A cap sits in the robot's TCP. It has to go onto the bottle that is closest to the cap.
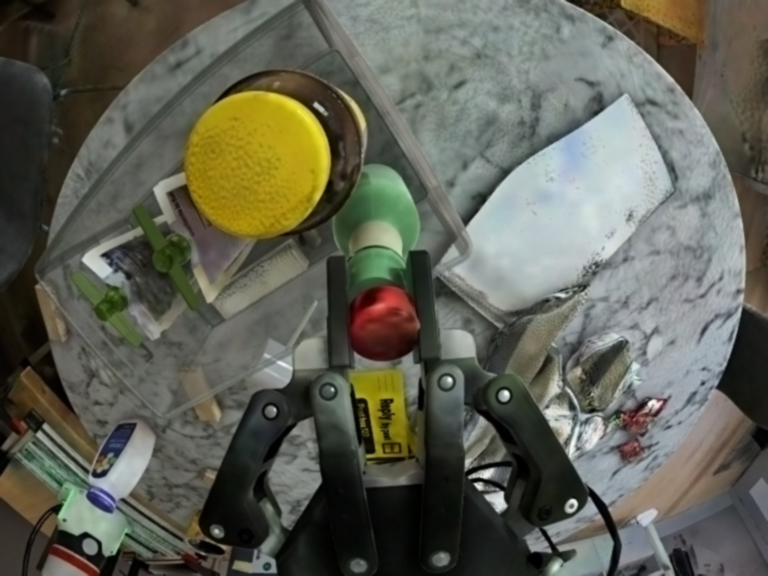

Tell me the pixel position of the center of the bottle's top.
(376, 304)
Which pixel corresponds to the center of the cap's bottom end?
(382, 312)
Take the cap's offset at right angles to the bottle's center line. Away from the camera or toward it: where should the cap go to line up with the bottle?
Toward it
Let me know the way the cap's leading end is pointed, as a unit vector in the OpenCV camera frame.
[-0.04, -0.61, 0.79]
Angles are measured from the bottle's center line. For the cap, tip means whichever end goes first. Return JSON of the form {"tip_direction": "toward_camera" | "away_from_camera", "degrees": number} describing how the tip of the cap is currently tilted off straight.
{"tip_direction": "toward_camera", "degrees": 10.4}
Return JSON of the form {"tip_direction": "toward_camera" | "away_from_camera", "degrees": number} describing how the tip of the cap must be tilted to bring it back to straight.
{"tip_direction": "away_from_camera", "degrees": 10.4}
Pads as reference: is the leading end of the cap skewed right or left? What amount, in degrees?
1.0° right
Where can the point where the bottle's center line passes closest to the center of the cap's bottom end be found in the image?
(376, 308)
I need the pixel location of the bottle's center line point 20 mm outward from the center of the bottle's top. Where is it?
(376, 337)
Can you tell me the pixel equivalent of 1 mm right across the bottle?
2.9
